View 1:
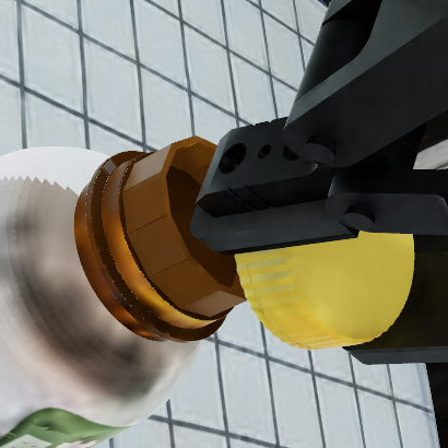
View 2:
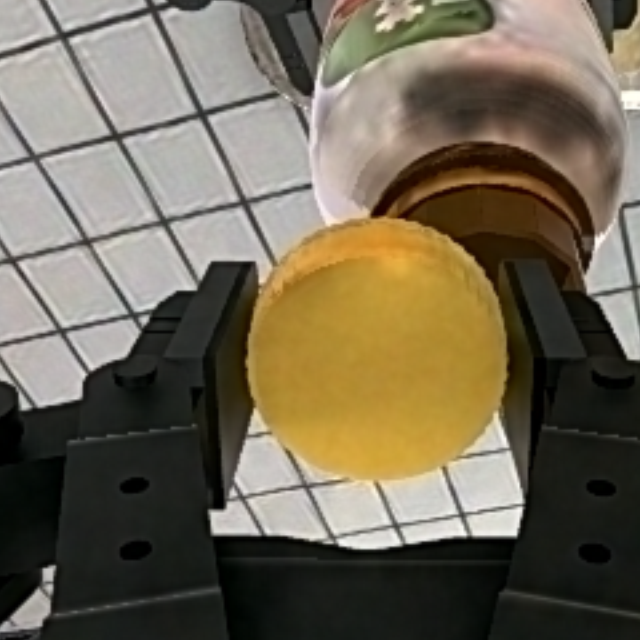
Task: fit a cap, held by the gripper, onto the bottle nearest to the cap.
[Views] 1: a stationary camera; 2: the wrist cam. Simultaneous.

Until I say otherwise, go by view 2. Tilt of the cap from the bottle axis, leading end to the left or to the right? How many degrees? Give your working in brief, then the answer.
Leading end at (377, 333)
10 mm back along its center line: (376, 363)
If it were straight, that would be at (376, 379)
The difference has a component of 1.7 px to the right
At about 6.65 px/mm, that's 1.7 / 6.65 = 0.3 mm
Its tail end leans asin(0.3 / 10) = 2° that way, so its leading end points to the left
Answer: left, 2°

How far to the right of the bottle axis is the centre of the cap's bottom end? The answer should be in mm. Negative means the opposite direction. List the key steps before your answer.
Leading end at (377, 333), bottle at (483, 306)
Gap along the axis ≈ 6.7 mm
Pushed straight on, it lands at (377, 305)
Its miss has a component of 105.8 px to the left
Scale that way ≈ 6.11 px/mm
Offset = 105.8 / 6.11 = 17.3 mm
Answer: -17.3

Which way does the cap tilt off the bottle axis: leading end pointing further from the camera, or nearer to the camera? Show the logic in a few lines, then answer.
If it were straight, the cap would be seen about 44° from end-on
It's seen about 26° from end-on
Its tail end leans 44 - 26 = 18° nearer to the camera, so its leading end points further from the camera
Answer: further

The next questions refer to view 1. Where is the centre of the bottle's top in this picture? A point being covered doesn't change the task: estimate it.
(222, 216)

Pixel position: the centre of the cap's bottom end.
(304, 250)

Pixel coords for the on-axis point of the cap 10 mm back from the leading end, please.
(342, 245)

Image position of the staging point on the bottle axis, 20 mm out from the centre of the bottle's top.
(303, 176)

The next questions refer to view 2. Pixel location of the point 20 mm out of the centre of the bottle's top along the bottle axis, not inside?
(493, 397)

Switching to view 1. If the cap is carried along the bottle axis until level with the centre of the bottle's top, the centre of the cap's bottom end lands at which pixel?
(279, 262)
